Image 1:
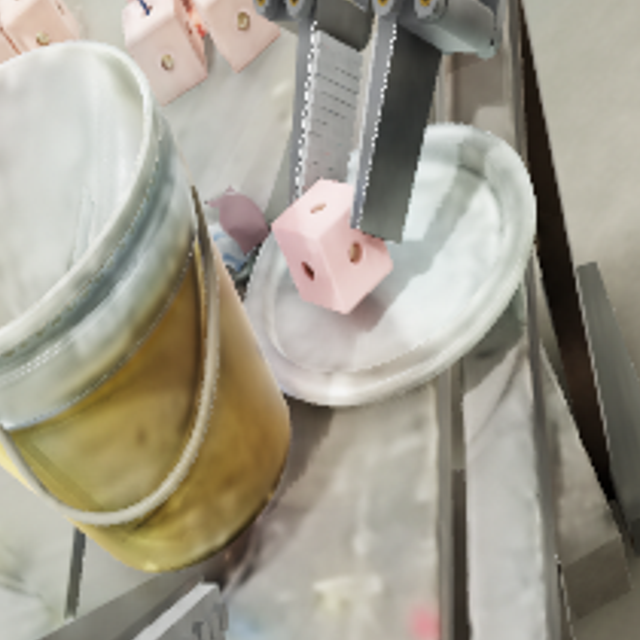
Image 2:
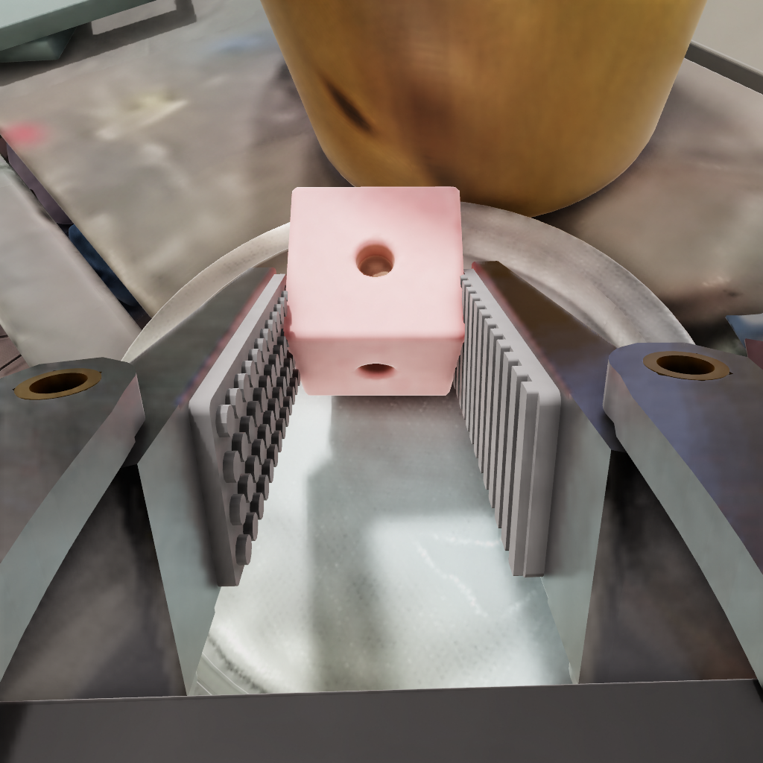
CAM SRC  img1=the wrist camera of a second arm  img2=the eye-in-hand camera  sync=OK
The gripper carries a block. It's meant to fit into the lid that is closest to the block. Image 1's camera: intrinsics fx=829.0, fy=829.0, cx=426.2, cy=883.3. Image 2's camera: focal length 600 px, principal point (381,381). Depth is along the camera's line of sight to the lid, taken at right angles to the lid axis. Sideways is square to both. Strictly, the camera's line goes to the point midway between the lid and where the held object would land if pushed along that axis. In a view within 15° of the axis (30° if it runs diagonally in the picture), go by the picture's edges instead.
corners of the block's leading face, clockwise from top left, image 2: (311,270), (444,270), (449,397), (305,397)
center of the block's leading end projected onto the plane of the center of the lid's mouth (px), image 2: (379,345)
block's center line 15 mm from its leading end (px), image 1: (333,246)

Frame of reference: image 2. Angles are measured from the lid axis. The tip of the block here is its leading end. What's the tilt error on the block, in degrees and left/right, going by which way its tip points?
4° left

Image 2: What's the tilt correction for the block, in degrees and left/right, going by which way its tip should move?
4° right
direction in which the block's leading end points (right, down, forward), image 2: [0.01, 0.34, 0.94]
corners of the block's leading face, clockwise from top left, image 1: (301,301), (349,256), (394,268), (345,315)
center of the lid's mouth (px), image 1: (378,254)

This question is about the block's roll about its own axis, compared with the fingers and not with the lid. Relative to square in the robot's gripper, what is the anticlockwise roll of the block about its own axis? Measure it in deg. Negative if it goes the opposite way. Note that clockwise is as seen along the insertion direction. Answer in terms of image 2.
-2
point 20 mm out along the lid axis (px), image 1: (357,209)
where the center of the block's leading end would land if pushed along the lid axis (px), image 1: (353,296)

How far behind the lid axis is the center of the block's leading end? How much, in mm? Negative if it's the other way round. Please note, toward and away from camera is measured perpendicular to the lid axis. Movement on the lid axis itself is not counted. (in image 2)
20.6
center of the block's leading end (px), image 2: (377,331)

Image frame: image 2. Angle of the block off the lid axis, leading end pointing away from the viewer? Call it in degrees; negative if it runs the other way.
11

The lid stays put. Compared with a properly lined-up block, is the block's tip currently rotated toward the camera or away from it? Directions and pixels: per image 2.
The tip is rotated 11° away from the camera.
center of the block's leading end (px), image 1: (347,285)
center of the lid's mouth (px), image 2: (392,428)
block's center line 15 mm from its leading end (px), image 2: (376,298)

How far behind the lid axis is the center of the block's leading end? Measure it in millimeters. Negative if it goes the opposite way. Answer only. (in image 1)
-12.2

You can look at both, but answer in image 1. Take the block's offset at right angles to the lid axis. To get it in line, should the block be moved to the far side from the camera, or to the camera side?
To the far side from the camera, 12.2 mm.
